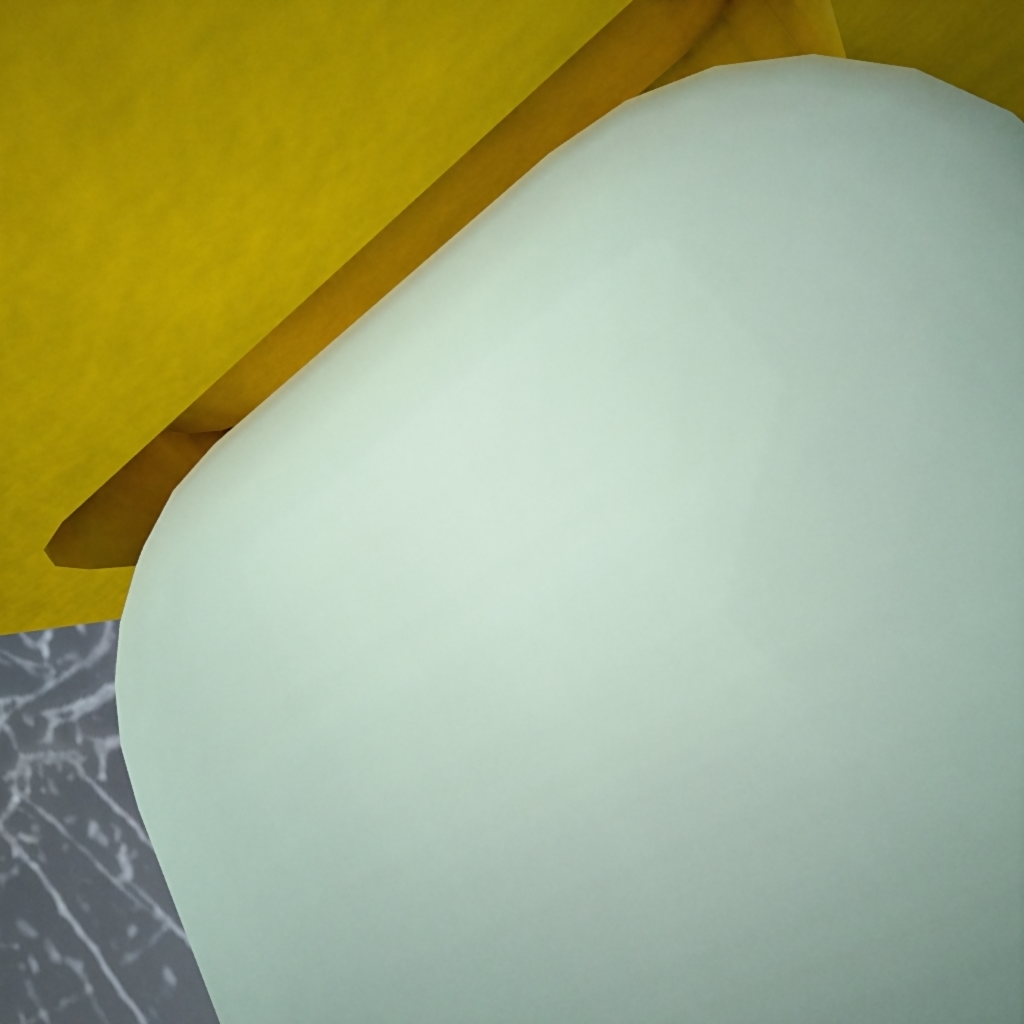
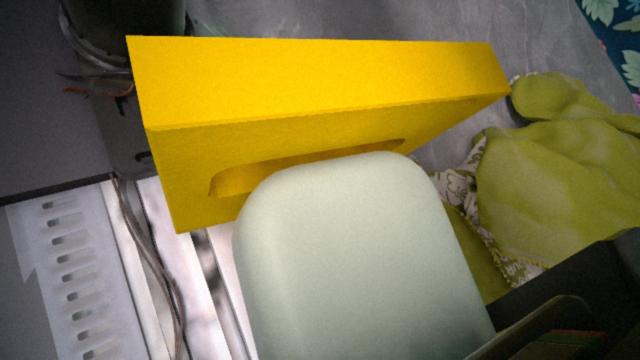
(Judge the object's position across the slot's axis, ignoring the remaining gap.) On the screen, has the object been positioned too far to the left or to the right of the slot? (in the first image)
It has been positioned too far to the right.
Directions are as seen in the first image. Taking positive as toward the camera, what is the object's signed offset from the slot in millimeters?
+4.4 mm
